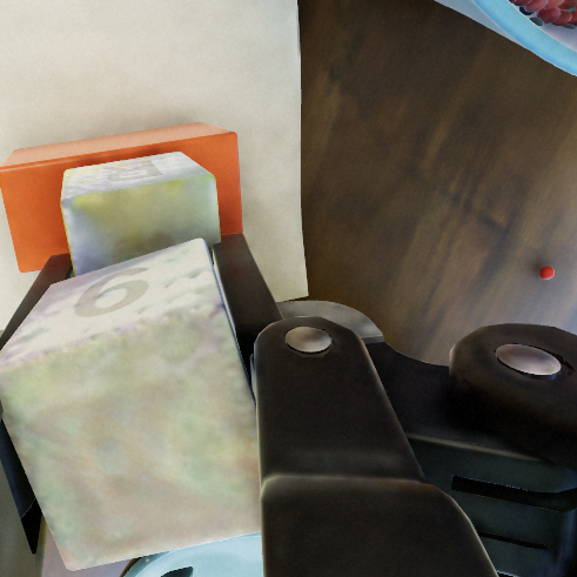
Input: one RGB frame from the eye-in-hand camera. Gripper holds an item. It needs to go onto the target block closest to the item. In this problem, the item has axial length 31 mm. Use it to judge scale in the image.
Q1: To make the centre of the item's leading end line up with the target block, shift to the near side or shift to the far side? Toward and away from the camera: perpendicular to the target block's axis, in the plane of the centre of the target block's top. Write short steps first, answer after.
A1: Leading end at (150, 333), target block at (149, 259)
Gap along the axis ≈ 7.6 mm
Pushed straight on, it lands at (143, 312)
Its miss has a component of 48.1 px to the far side
Scale that way ≈ 4.57 px/mm
Offset = 48.1 / 4.57 = 10.5 mm
Final answer: near side
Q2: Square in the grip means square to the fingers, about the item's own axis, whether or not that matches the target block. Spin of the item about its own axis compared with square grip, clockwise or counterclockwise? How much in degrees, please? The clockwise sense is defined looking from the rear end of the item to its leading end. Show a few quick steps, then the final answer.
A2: Across its leading end, its midline runs from (75, 353) to (228, 311)
Square in the fingers, that would run from (72, 341) to (231, 325)
So it's rolled about 10° counterclockwise
Final answer: 10° counterclockwise
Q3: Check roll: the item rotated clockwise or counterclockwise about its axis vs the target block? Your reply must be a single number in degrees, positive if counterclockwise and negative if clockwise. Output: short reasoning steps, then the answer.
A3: Across its leading end, its midline runs from (75, 353) to (228, 311)
Matched to the target block, that would run from (72, 340) to (231, 325)
So it's rolled about 11° counterclockwise
Final answer: 11
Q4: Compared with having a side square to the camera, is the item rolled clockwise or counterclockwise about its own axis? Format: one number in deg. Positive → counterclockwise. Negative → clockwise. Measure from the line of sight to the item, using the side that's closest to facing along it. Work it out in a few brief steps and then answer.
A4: Across its leading end, its midline runs from (75, 353) to (228, 311)
Square to the camera, that would run from (71, 324) to (230, 342)
So it's rolled about 23° counterclockwise
Final answer: 23
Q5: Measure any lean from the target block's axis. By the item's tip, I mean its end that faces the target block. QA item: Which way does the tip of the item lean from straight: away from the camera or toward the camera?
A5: The tip leans 9° away from the camera.
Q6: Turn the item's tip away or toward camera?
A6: toward
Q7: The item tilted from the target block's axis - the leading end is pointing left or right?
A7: right
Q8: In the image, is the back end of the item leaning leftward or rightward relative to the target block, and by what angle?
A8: Leftward, 10°
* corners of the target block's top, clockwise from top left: (59, 200), (217, 173), (228, 312), (86, 339)
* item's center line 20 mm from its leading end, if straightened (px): (173, 409)
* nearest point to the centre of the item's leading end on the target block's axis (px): (156, 276)
